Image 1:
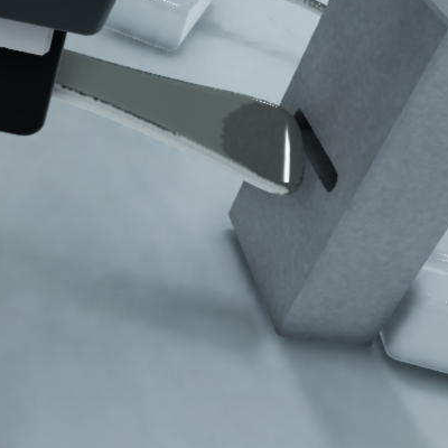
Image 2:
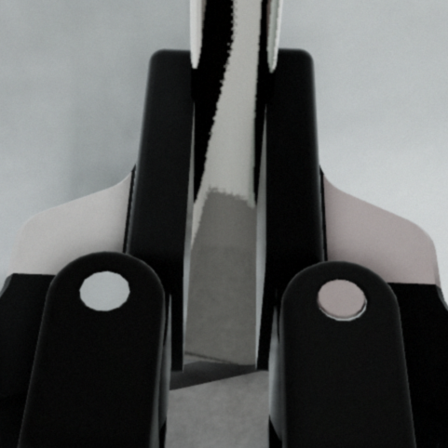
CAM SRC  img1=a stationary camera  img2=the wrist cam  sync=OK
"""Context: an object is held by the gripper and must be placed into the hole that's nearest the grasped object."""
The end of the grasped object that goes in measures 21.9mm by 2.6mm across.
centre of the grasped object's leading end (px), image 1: (302, 157)
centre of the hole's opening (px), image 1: (313, 149)
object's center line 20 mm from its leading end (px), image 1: (204, 126)
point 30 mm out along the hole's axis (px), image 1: (166, 123)
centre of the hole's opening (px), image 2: (223, 367)
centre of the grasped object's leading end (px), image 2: (208, 358)
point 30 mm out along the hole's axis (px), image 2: (200, 273)
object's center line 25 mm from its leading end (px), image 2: (211, 285)
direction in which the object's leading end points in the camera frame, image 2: [-0.03, 0.60, 0.80]
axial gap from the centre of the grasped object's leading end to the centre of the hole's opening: 3 mm
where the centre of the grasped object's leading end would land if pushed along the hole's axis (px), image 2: (210, 365)
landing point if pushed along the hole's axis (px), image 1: (314, 159)
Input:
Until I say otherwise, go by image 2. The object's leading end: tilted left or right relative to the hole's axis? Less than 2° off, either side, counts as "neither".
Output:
left
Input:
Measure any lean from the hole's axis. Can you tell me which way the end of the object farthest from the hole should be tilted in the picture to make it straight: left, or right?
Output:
Left
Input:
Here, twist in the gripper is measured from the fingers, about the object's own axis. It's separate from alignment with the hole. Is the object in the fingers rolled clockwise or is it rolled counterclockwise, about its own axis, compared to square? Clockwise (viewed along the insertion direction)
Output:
clockwise
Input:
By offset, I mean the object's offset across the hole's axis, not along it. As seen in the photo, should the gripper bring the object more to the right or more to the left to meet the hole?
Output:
It should bring it more to the right.
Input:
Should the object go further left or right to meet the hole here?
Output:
right
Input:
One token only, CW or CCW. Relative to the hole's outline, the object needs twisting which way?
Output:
CCW
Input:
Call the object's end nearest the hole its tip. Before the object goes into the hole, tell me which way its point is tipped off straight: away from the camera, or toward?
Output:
Away
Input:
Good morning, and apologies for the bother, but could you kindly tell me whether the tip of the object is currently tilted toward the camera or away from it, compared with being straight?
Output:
Away
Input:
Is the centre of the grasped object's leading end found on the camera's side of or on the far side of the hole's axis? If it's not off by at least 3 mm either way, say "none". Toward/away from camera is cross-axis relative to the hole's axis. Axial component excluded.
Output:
none
